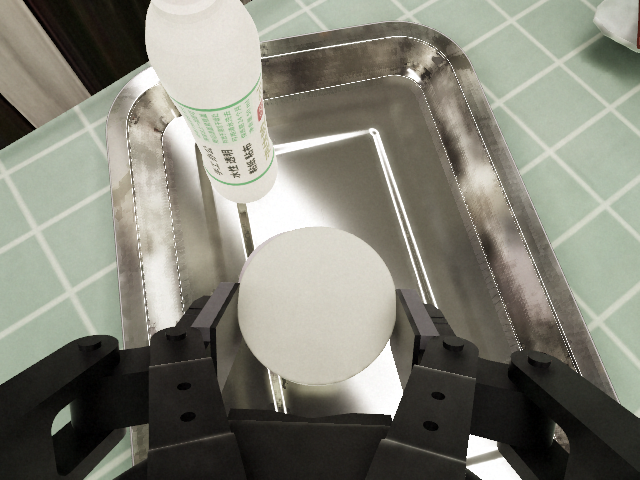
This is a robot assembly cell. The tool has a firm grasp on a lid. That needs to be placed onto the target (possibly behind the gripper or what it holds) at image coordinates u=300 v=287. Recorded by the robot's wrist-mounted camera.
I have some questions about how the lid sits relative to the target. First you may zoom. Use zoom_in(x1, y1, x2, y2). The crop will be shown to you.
zoom_in(230, 170, 490, 430)
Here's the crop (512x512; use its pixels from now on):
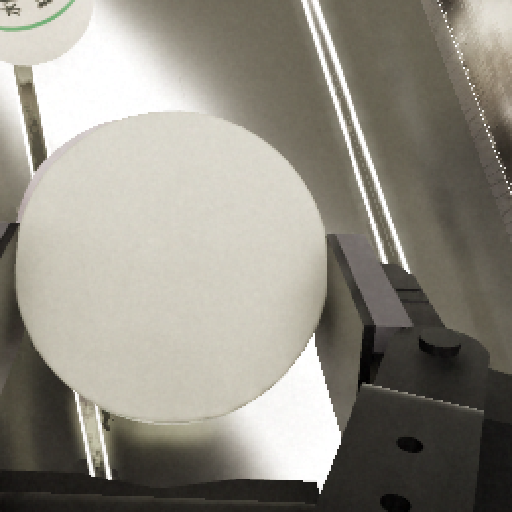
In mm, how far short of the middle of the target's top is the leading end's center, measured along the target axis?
Hard to tell from nearly end-on: roughly 0 to 14 mm. A look from the side would settle it.
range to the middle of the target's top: 16.2 cm
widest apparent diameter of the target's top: 248 px
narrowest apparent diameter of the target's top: 240 px
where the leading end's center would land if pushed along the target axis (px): (171, 271)
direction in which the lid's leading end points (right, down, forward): [0.00, 0.33, 0.94]
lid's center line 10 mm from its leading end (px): (171, 258)
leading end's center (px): (171, 270)
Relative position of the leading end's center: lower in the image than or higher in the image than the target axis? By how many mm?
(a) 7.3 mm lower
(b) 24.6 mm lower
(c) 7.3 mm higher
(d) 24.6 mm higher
a
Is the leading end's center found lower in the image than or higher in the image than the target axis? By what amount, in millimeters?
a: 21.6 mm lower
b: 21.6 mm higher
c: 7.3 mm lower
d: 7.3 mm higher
c
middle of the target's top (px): (139, 232)
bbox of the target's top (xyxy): [15, 117, 262, 358]
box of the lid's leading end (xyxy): [23, 131, 318, 425]
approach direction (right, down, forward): [-0.01, 0.34, 0.94]
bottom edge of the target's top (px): (137, 360)
